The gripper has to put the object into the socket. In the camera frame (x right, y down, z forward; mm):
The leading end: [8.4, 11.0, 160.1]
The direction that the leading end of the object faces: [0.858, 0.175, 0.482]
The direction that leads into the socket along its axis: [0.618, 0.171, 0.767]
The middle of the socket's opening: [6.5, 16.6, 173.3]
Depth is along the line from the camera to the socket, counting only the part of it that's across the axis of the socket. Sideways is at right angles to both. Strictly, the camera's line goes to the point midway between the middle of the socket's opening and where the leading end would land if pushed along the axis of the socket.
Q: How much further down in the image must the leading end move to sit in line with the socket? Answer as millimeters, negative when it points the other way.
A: +5
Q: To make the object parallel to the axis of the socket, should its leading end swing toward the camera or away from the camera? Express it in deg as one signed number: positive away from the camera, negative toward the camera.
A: +21
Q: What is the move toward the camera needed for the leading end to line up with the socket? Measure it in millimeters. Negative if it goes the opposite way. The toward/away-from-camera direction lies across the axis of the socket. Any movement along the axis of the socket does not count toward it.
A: -9
